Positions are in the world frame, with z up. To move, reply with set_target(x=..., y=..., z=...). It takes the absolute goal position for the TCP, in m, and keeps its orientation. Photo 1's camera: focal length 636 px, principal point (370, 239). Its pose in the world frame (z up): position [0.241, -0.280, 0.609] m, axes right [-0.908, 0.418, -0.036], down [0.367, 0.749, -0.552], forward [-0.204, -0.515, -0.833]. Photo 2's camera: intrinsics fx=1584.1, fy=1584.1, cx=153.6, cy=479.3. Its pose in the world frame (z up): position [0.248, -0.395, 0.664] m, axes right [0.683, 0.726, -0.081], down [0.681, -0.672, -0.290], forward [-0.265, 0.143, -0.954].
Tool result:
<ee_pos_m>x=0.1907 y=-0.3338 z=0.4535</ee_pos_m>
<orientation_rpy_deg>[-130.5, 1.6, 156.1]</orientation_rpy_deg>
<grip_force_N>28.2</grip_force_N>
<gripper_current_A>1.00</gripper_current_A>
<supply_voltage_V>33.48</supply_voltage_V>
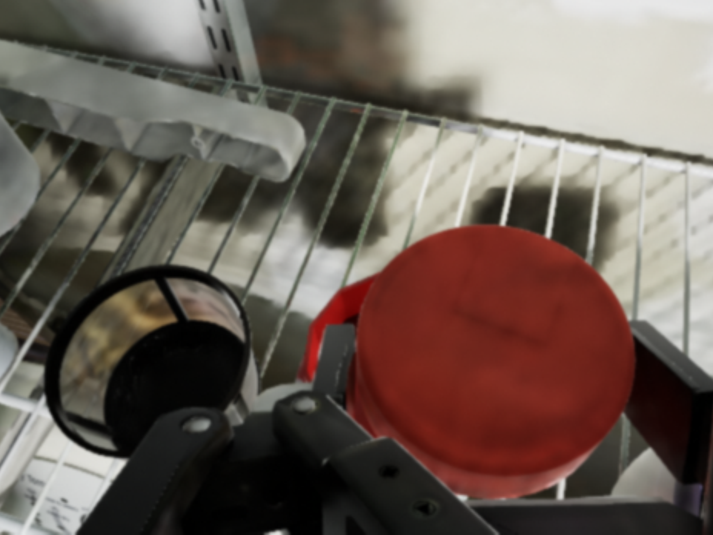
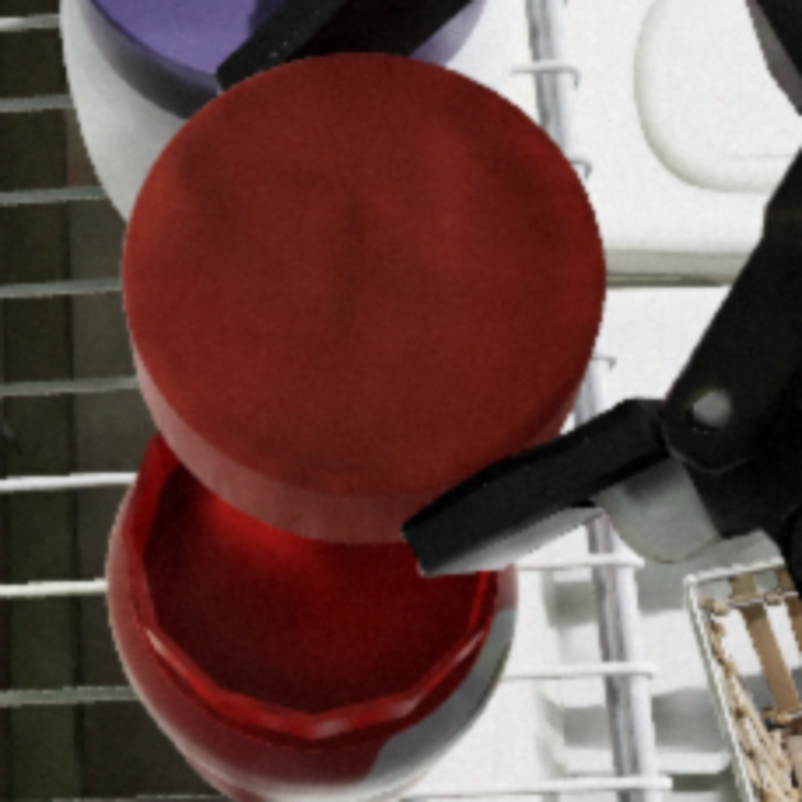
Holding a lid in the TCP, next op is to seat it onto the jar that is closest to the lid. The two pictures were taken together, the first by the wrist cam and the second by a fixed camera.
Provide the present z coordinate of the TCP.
0.4535 m
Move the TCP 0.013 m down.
set_target(x=0.1907, y=-0.3338, z=0.4405)
